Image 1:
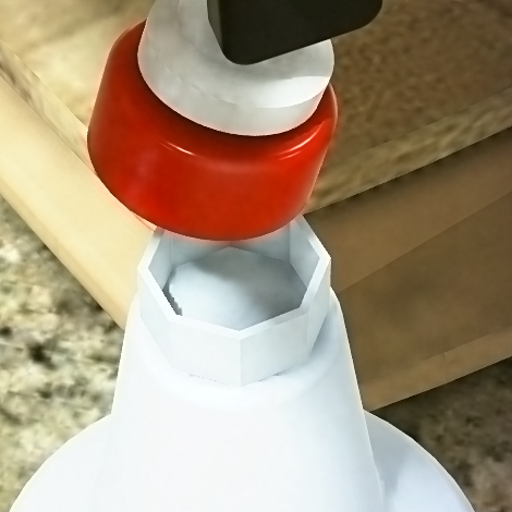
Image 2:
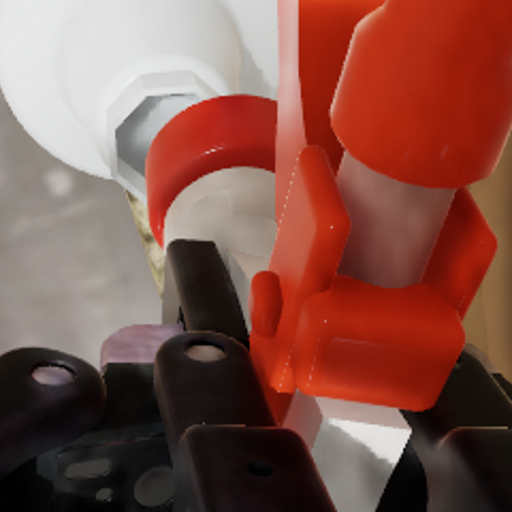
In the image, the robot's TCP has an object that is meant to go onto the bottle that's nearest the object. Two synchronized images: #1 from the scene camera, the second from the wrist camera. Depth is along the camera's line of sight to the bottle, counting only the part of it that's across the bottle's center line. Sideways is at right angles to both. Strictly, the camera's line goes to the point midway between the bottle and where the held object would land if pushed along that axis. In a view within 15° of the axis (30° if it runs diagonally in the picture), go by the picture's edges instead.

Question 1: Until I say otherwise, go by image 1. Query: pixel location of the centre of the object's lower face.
(200, 155)
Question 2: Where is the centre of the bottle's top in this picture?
(233, 262)
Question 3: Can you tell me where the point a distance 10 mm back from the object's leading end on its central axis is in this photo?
(217, 105)
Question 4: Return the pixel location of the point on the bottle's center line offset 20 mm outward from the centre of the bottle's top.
(232, 172)
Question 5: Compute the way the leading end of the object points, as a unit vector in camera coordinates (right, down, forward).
[-0.17, 0.66, 0.74]
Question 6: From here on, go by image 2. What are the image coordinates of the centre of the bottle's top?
(172, 147)
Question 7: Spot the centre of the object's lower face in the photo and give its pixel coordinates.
(231, 167)
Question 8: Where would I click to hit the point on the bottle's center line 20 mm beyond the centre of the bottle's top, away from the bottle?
(182, 185)
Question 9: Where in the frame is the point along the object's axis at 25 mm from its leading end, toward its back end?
(247, 253)
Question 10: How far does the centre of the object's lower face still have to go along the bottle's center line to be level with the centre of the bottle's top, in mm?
13 mm
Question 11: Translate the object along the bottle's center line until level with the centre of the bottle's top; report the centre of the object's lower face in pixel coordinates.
(222, 143)
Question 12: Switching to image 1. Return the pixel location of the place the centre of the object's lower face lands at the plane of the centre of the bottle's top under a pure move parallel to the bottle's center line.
(202, 215)
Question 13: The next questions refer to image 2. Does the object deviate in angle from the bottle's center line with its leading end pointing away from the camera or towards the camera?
towards
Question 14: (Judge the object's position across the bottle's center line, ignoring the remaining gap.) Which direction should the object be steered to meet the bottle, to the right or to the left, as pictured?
It should be steered to the left.
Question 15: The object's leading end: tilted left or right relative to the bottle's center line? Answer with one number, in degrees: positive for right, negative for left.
6
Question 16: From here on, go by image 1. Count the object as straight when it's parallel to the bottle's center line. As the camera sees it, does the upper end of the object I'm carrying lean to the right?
Yes
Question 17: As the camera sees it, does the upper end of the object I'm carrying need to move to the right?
No
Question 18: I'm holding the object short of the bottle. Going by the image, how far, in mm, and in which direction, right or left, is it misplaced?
4 mm, left
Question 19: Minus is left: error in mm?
-4 mm
